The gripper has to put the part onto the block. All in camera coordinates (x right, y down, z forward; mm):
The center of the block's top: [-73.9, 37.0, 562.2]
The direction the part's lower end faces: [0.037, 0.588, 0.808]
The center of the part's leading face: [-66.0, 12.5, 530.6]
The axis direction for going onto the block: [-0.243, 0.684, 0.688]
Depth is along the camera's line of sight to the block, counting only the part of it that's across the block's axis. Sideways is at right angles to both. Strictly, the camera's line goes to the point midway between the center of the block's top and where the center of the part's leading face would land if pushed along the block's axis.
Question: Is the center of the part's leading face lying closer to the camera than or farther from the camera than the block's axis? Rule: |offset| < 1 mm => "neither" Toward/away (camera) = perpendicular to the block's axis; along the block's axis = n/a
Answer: closer
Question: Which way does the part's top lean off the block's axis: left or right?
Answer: left
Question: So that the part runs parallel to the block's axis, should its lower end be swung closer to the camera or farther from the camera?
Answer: closer
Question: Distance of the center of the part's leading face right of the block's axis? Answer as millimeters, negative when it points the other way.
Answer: -2
